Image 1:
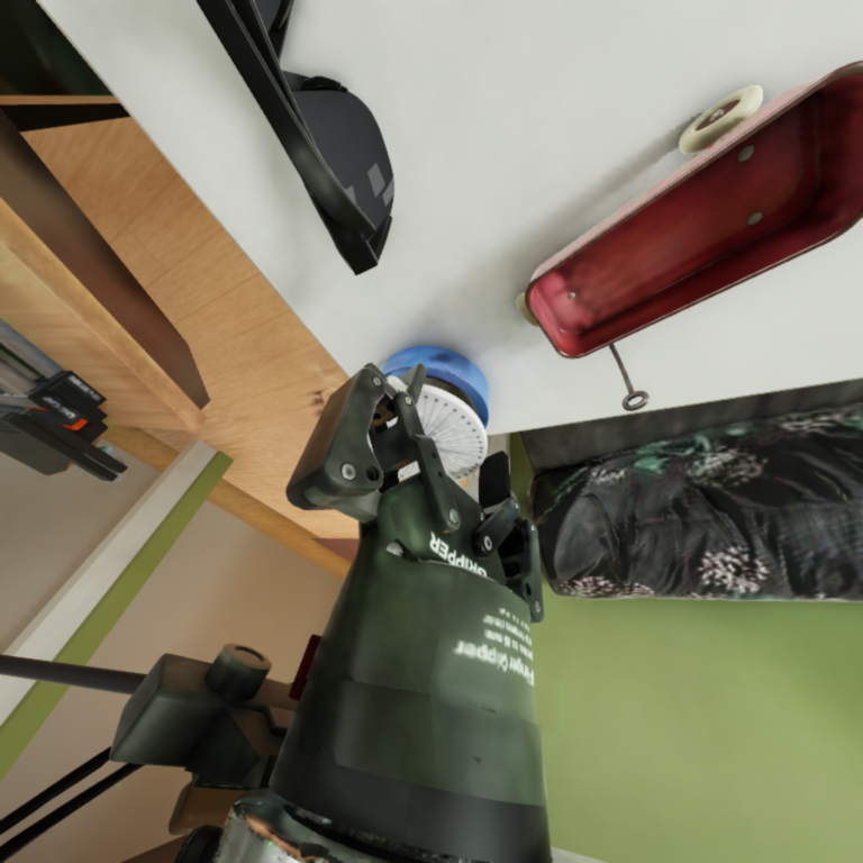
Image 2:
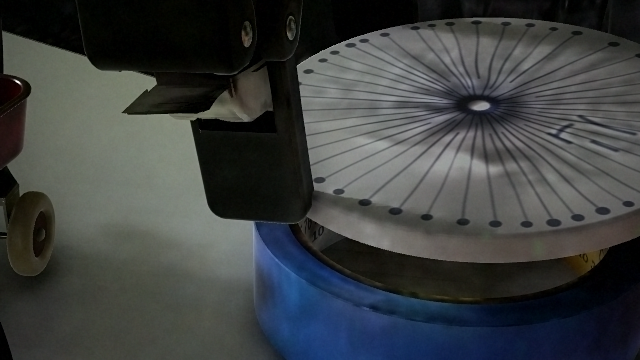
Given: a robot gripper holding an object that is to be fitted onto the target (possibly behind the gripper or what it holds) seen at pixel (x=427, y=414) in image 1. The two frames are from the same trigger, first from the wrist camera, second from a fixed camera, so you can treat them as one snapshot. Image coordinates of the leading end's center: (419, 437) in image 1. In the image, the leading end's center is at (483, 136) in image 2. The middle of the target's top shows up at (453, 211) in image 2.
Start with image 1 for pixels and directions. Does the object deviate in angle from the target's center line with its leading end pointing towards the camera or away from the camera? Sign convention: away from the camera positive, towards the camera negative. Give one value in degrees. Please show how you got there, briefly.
If it were straight, the object would be seen about 53° from end-on
It's seen about 48° from end-on
Its tail end leans 53 - 48 = 5° towards the camera, so its leading end points away from the camera
Answer: 5

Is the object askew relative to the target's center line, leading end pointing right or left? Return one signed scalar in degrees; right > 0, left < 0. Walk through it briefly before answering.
Leading end at (419, 437)
10 mm back along its center line: (416, 446)
If it were straight, that would be at (416, 447)
The difference has a component of 0.6 px left
At about 1.34 px/mm, that's 0.6 / 1.34 = 0.4 mm
Its tail end leans asin(0.4 / 10) = 2° that way, so its leading end points right
Answer: 2

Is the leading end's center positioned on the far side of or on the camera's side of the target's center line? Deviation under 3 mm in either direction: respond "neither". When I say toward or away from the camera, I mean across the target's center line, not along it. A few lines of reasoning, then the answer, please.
Image 1: leading end at (419, 437), target at (427, 414)
Image 2: leading end at (483, 136), target at (453, 211)
Let g be the gap along the axis, d the offset away from image 1's camera, and s the offset to the right in image 1
s ≈ -1.9 mm
In image 1 it looks 18.2 mm out along the axis: 0.75 g + 0.66 d = 18.2
In image 2 it looks 5.5 mm across the axis (right is positive): 0.89 d - 0.45 s = 5.5
Solving: g = 19.7 mm, d = 5.2 mm
Answer: far side

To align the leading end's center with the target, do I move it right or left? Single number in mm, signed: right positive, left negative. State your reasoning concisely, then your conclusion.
Leading end at (419, 437), target at (427, 414)
Gap along the axis ≈ 19.7 mm
Pushed straight on, it lands at (424, 418)
Its miss has a component of 2.3 px left
Scale that way ≈ 1.24 px/mm
Offset = 2.3 / 1.24 = 1.9 mm
Answer: 1.9
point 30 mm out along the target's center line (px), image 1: (419, 444)
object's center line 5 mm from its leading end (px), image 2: (483, 117)
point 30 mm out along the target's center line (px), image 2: (463, 95)
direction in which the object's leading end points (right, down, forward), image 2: [0.06, 0.85, 0.52]
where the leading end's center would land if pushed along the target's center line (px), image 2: (476, 211)

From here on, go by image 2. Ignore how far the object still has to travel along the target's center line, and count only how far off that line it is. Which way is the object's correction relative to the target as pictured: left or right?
Left
